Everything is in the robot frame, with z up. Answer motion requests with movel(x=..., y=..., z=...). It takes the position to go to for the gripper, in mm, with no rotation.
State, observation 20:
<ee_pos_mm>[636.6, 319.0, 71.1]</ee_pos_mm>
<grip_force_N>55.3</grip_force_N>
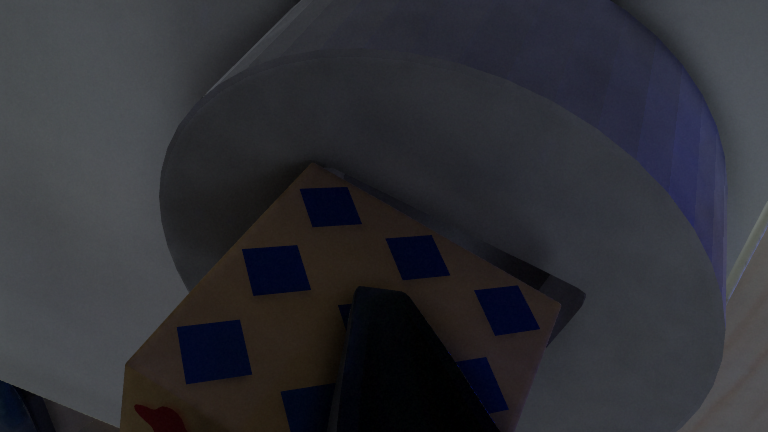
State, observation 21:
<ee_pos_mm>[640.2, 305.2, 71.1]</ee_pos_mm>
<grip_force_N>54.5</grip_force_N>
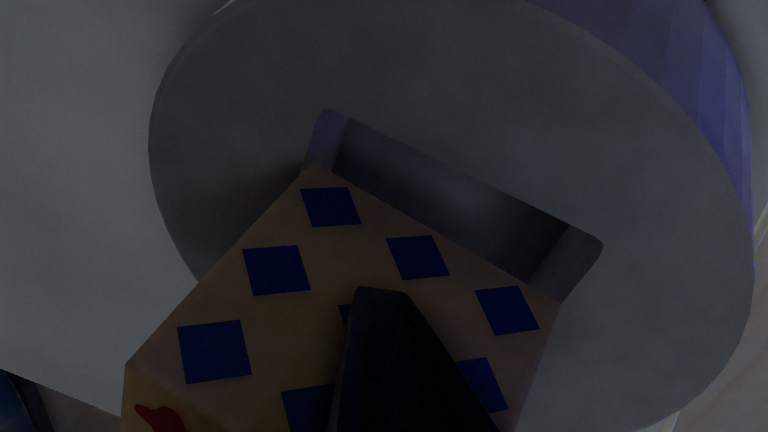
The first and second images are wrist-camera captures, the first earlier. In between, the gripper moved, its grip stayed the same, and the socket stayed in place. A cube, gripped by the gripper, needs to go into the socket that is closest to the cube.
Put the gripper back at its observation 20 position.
movel(x=636.6, y=319.0, z=71.1)
